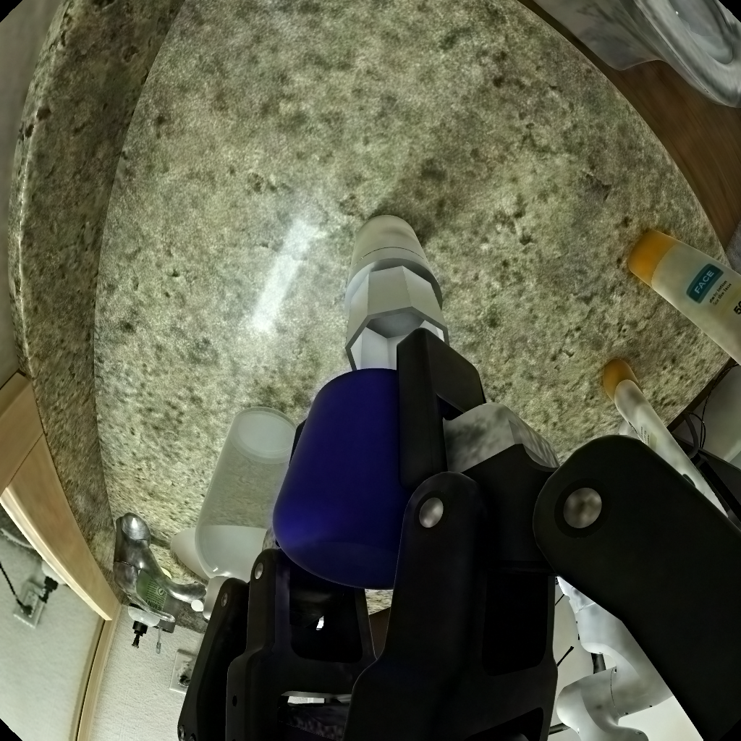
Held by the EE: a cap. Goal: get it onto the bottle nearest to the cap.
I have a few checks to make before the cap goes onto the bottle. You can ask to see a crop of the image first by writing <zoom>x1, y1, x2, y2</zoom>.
<zoom>170, 220, 580, 630</zoom>
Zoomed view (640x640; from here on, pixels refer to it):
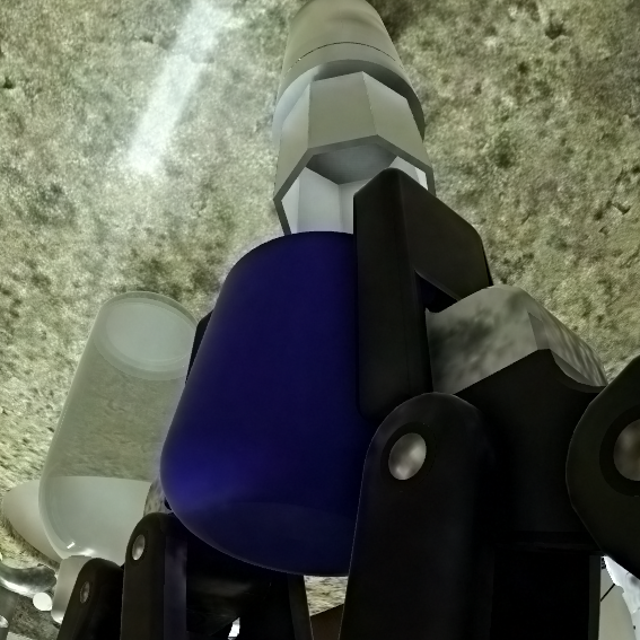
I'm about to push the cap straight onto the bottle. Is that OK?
Not yet. Swing the cap's rear end 8° to the right, pivoting on its leading end. Shift the cap 6 mm to the right and 7 mm toward the viewer. Then push it straight on.
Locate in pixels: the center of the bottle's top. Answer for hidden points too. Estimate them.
[358, 211]
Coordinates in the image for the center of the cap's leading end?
[331, 325]
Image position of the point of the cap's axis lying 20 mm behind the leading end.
[314, 431]
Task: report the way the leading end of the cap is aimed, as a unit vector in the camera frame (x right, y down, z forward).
[0.14, -0.58, 0.80]
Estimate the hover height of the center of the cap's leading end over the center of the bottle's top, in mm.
21 mm
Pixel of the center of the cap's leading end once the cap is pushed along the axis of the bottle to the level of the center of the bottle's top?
[329, 244]
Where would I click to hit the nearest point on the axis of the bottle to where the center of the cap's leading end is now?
[367, 290]
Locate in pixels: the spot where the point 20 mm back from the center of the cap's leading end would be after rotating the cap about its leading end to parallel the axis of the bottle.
[334, 433]
